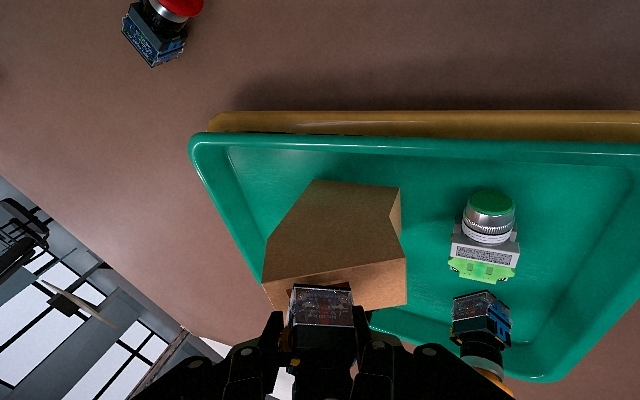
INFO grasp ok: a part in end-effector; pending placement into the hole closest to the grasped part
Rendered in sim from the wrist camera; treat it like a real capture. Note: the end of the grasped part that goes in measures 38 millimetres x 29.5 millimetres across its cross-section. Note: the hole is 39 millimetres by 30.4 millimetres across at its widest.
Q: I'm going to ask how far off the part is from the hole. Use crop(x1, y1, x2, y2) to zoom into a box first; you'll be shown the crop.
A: crop(230, 220, 410, 400)
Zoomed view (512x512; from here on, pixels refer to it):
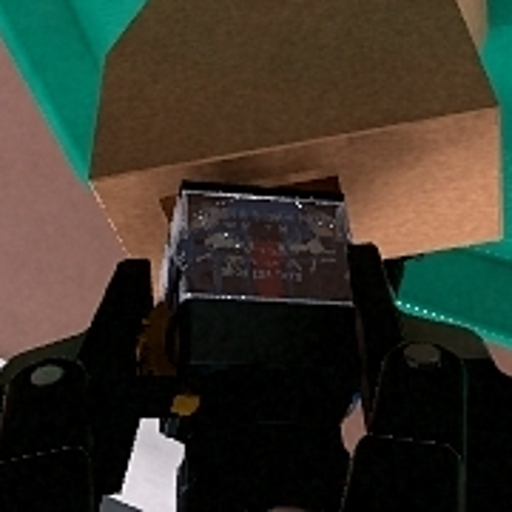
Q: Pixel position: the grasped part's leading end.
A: (250, 226)
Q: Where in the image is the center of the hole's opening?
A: (259, 223)
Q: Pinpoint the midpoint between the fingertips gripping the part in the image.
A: (251, 295)
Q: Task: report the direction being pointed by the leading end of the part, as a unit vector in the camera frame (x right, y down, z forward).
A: [-0.06, -0.58, 0.81]
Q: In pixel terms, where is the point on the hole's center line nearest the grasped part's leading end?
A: (260, 239)
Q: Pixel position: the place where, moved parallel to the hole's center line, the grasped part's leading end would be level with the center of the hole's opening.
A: (249, 210)
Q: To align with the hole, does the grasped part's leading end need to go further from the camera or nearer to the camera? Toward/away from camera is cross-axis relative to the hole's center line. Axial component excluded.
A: further
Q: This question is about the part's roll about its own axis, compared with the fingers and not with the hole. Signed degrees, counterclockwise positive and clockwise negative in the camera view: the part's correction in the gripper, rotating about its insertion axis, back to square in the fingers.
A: 16°
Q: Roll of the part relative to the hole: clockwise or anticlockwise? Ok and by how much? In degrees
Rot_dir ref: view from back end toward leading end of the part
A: clockwise, 23 degrees
